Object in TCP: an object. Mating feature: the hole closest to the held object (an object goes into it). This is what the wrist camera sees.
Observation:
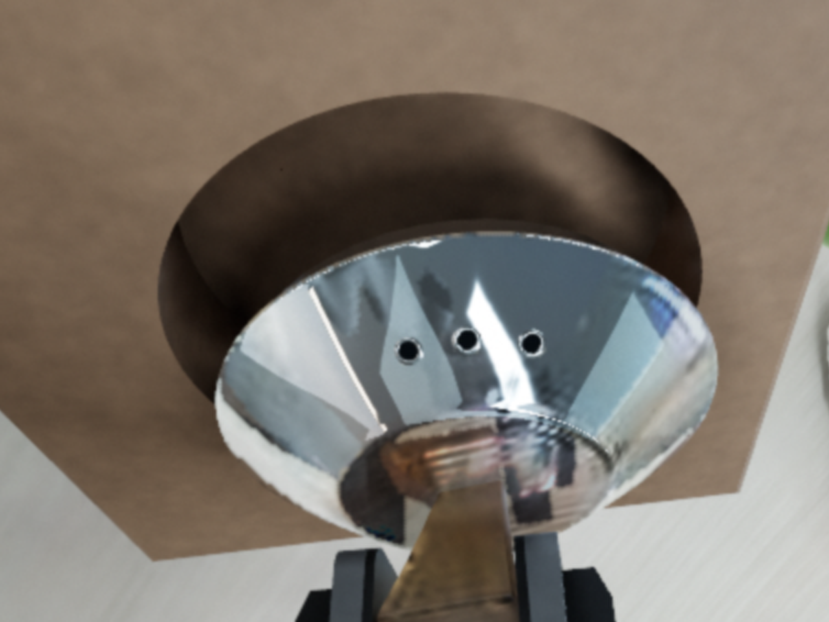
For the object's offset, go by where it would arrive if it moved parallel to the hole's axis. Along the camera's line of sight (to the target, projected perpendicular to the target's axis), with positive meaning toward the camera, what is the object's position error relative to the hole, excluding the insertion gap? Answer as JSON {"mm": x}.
{"mm": -13}
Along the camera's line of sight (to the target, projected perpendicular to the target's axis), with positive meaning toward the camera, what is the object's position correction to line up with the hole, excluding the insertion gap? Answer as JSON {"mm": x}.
{"mm": 13}
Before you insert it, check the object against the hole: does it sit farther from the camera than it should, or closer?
Farther
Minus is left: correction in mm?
-4 mm
